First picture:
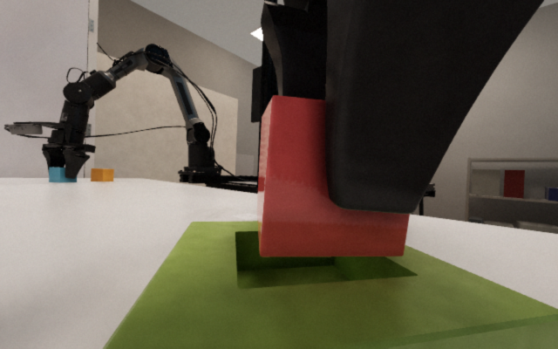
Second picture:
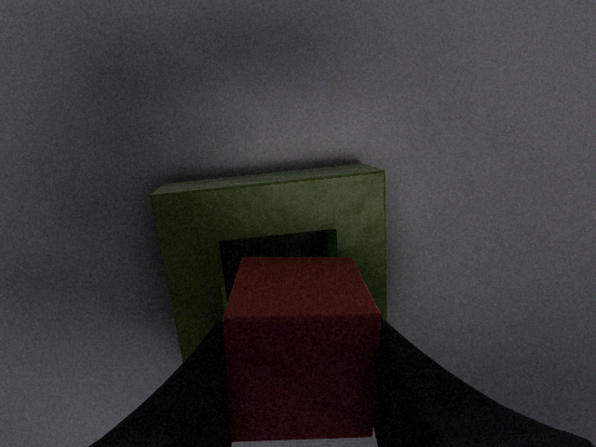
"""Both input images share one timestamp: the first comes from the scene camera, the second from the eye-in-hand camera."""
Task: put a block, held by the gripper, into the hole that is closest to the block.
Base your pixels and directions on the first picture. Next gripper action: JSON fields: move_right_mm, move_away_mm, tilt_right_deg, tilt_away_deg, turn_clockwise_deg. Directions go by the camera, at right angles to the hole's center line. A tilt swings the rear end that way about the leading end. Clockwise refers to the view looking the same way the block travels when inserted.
{"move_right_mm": -2.9, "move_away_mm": -6.2, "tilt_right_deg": -3, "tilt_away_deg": 7, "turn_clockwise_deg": -5}

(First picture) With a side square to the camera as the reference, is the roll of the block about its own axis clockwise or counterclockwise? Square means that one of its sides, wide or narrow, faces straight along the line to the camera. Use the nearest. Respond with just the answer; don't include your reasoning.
Counterclockwise

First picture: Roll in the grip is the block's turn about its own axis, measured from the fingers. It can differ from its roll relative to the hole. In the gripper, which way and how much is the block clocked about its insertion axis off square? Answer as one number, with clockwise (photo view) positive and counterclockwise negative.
3°

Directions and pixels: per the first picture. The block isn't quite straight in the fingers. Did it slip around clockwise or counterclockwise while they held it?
It slipped around clockwise, 3 degrees.
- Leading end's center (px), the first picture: (314,229)
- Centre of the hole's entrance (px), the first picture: (304,248)
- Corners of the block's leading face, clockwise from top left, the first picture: (255,211), (343,213), (404,257), (260,258)
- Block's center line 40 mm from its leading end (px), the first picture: (324,113)
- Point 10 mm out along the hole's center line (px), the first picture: (305,218)
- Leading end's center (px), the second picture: (297,306)
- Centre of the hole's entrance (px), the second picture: (282,290)
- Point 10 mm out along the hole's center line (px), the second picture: (285,302)
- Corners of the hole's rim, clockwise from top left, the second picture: (213,242), (336,226), (341,332), (230,351)
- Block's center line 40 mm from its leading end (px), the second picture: (302,380)
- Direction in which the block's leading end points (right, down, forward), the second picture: [-0.04, -0.27, 0.96]
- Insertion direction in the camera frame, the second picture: [-0.16, -0.26, 0.95]
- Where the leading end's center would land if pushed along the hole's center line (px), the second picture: (295,300)
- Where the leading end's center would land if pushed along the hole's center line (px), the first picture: (313,243)
